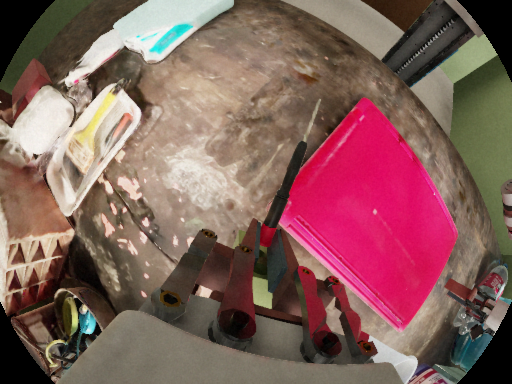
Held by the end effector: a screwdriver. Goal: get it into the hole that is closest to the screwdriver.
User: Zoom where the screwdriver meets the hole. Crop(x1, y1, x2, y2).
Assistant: crop(220, 190, 330, 300)
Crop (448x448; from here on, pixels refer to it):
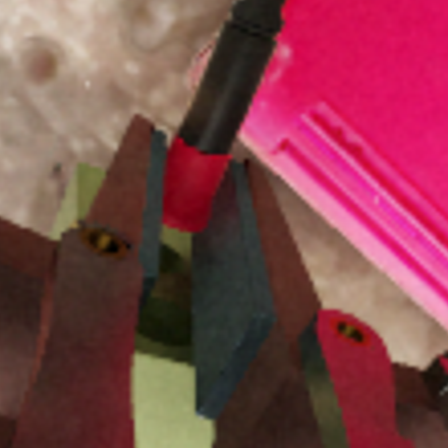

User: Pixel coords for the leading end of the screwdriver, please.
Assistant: (172, 214)

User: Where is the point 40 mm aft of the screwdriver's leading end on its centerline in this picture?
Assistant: (253, 26)

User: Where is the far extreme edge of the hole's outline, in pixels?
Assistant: (154, 238)

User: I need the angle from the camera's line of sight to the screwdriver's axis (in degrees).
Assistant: 70°

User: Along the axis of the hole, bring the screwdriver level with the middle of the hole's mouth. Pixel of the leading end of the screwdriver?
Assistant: (152, 260)
